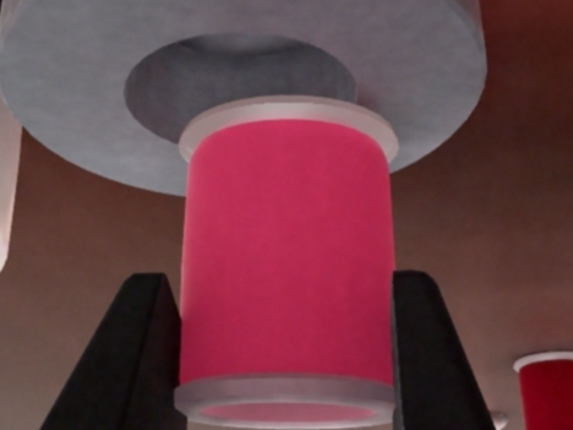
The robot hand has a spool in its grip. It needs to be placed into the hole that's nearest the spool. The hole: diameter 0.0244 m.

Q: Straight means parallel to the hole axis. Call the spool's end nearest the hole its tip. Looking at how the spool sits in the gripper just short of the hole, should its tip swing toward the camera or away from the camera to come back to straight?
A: Its tip should swing 5° away from the camera.
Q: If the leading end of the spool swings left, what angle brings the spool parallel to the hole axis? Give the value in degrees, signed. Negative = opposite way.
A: +1
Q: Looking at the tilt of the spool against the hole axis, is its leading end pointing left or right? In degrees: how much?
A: 1 deg right
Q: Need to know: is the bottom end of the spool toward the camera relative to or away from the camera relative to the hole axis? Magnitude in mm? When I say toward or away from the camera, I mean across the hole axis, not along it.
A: 2 mm away
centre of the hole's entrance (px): (240, 99)
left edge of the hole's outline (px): (124, 100)
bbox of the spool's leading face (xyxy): [179, 93, 398, 181]
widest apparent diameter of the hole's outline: 234 px
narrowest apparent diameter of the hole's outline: 122 px
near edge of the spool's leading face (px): (290, 93)
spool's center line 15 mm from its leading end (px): (288, 282)
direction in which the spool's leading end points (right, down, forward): [0.02, -0.93, 0.37]
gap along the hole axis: 4 mm
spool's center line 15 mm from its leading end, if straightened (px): (290, 277)
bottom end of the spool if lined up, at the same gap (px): (240, 135)
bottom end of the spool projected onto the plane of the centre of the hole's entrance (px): (287, 106)
